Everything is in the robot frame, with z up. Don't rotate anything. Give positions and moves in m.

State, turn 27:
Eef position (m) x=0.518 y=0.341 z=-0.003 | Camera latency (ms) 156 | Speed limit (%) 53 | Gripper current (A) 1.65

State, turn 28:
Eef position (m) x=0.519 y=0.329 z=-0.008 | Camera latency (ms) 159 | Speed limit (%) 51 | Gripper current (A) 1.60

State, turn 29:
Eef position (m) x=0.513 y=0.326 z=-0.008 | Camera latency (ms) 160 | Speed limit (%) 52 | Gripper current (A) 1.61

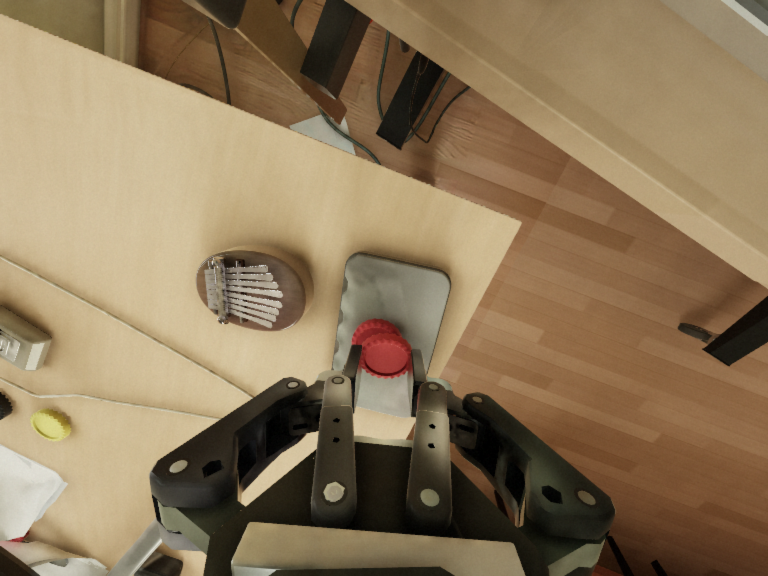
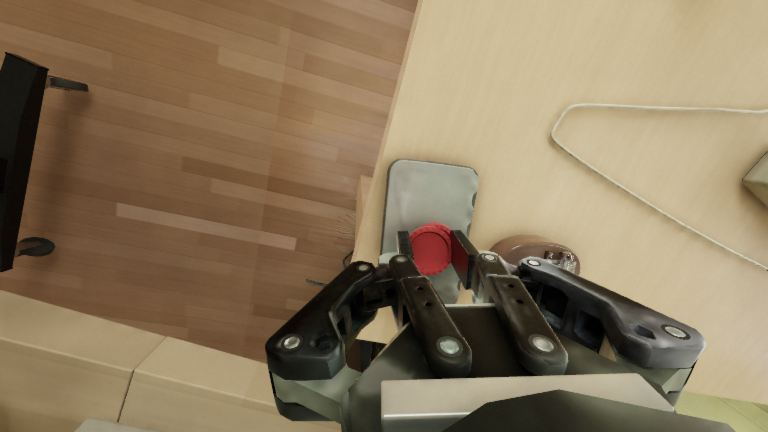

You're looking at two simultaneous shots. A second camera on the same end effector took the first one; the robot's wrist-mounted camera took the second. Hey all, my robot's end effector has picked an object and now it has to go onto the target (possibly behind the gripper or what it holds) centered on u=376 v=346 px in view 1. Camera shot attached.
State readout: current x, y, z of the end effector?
x=0.513 y=0.326 z=-0.008
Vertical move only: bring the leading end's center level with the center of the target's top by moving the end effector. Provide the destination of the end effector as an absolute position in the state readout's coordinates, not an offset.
x=0.513 y=0.326 z=-0.013
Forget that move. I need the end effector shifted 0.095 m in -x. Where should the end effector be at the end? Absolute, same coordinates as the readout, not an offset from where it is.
x=0.418 y=0.326 z=-0.008
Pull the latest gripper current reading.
1.61 A
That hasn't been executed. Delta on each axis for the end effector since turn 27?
x=-0.005 y=-0.015 z=-0.005
